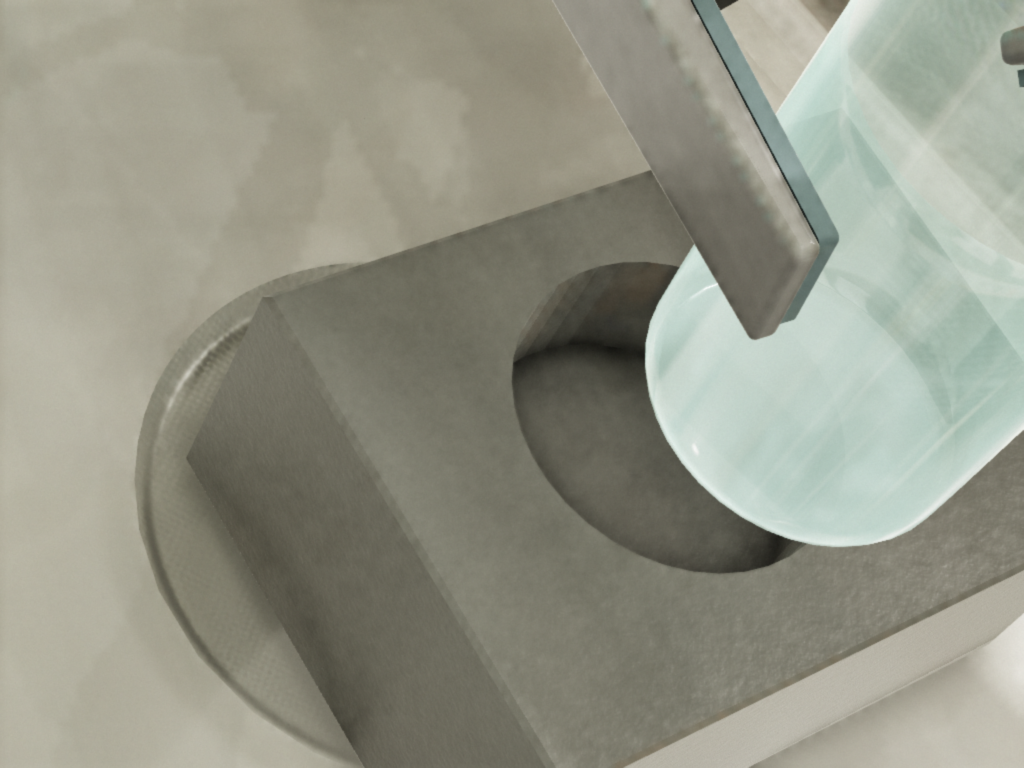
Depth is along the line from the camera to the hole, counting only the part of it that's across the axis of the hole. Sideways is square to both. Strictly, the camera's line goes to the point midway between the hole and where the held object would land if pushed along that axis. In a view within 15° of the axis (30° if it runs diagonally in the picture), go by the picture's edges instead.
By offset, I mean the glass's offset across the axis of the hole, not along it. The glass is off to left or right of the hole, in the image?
Right
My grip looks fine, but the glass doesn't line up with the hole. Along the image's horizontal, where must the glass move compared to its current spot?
To the left of it.
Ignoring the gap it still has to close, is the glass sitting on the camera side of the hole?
No
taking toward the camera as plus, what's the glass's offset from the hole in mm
-11.5 mm
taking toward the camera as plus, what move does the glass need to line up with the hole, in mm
+11.5 mm
